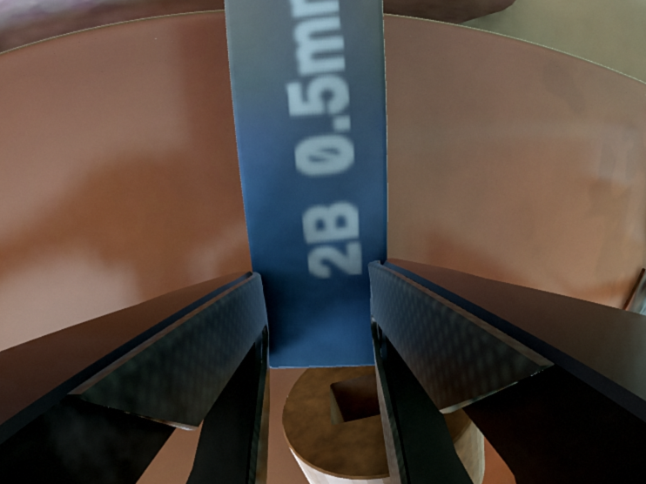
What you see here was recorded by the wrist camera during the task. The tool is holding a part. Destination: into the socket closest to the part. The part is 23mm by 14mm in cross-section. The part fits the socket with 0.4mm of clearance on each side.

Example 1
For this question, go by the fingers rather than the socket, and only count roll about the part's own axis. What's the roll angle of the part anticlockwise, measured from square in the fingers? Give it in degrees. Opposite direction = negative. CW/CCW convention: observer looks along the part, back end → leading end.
-2
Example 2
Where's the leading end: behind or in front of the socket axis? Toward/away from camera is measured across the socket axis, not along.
In front
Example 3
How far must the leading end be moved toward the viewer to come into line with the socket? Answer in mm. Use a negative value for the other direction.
-4
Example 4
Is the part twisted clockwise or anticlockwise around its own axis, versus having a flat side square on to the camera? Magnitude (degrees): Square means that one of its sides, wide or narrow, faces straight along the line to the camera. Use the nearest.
3° clockwise
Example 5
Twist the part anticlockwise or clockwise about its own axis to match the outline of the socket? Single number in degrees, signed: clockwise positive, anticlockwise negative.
-1
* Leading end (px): (325, 348)
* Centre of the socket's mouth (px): (377, 392)
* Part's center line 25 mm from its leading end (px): (318, 232)
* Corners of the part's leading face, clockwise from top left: (274, 332), (378, 328), (384, 366), (266, 370)
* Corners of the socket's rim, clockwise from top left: (329, 383), (419, 362), (431, 402), (330, 425)
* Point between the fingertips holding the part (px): (321, 304)
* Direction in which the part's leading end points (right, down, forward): [0.05, 0.85, 0.52]
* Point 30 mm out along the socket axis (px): (344, 287)
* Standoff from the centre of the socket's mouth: 20 mm
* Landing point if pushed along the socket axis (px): (350, 413)
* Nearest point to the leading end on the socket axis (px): (357, 326)
